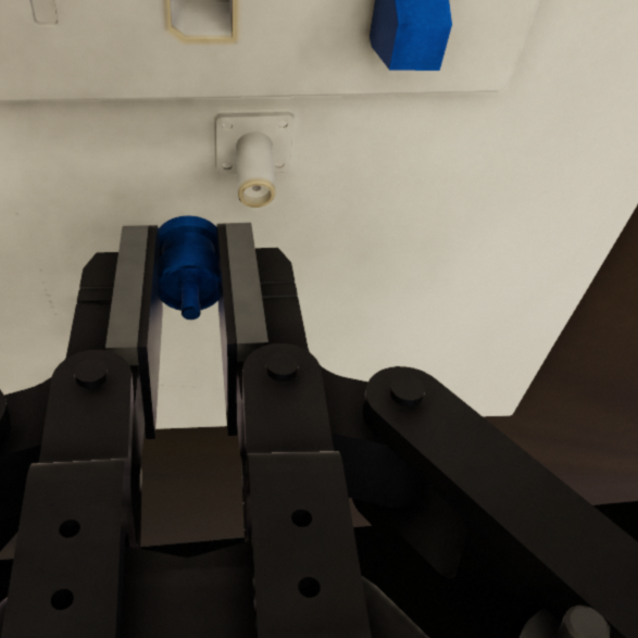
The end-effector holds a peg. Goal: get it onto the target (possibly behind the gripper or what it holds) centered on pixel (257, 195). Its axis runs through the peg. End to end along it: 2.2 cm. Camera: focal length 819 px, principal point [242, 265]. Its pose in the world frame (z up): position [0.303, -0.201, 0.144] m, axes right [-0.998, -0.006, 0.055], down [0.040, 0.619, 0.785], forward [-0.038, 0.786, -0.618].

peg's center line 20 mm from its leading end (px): [189, 307]
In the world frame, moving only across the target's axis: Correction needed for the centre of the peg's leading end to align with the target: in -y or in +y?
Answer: -y
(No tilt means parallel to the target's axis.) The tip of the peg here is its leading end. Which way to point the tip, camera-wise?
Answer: Toward the camera.
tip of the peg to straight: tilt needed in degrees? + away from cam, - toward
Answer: -9°
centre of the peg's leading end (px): [188, 239]
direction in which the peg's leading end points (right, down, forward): [-0.06, -0.68, 0.73]
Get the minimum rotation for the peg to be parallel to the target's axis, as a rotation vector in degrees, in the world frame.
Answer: [-9, 0, 0]
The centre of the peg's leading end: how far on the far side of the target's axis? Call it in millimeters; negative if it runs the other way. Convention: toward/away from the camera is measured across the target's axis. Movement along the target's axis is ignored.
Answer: 1.4
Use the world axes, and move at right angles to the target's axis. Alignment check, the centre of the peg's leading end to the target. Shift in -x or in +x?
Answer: -x
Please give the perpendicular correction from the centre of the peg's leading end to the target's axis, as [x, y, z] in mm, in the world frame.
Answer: [-15.0, -1.7, 0.0]
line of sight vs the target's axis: 47°
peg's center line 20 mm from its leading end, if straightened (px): [189, 318]
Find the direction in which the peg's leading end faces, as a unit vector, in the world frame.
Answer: [0.01, 0.16, -0.99]
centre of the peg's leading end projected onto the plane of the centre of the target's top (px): [187, 203]
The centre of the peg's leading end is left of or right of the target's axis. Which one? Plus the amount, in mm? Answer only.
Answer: left, 15.1 mm
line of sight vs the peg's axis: 41°
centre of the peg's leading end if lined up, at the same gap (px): [260, 231]
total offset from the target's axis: 15.1 mm
